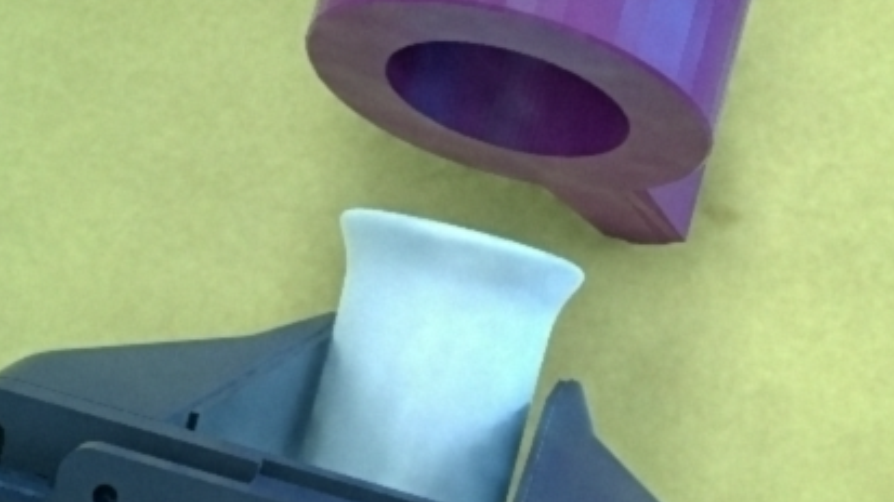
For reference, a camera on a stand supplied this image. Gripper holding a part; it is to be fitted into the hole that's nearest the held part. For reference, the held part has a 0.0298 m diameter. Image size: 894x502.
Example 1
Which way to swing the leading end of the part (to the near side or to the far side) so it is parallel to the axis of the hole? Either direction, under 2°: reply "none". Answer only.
Far side
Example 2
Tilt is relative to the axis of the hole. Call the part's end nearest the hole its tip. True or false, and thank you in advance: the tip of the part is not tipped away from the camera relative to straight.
True
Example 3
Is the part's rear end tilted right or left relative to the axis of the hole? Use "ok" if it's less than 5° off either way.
ok
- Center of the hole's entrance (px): (507, 100)
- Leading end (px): (464, 239)
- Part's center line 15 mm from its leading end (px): (433, 361)
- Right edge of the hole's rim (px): (628, 135)
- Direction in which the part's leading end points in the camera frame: [0.24, -0.97, 0.07]
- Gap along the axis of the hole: 0.0185 m
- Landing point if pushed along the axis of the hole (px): (504, 101)
